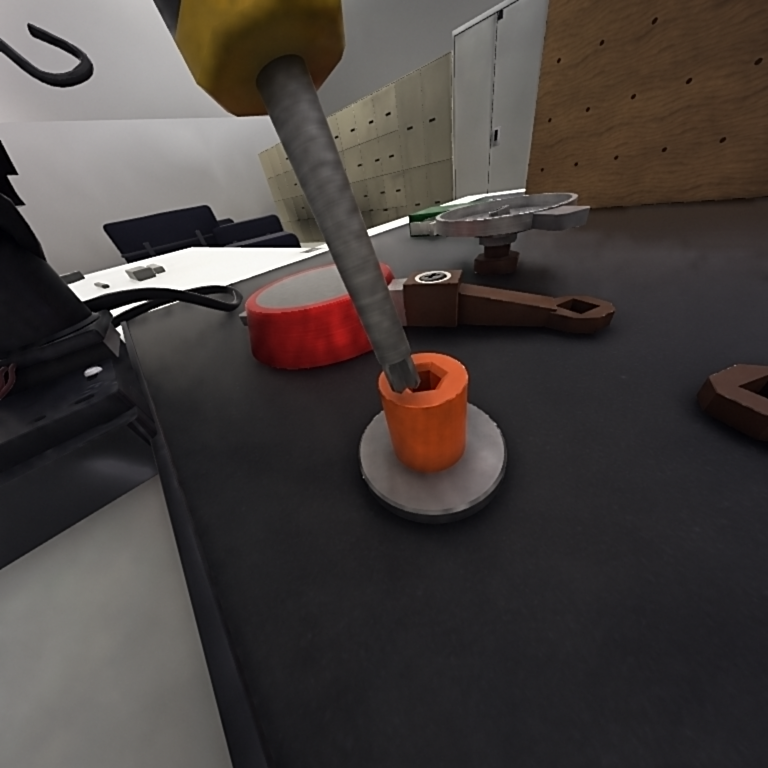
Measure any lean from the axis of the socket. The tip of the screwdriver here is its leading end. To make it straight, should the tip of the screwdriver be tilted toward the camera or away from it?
The tip should be tilted 6° away from the camera.

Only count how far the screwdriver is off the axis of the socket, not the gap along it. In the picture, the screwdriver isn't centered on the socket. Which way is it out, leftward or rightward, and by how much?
Leftward, 5 mm

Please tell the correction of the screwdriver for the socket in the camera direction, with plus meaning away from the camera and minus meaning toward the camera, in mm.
+9 mm

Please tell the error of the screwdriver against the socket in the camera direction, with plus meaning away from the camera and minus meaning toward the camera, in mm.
-9 mm

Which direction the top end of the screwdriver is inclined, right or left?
It is inclined to the left.

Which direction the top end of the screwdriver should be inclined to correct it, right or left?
It should be inclined to the right.

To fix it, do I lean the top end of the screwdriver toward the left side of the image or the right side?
Right side
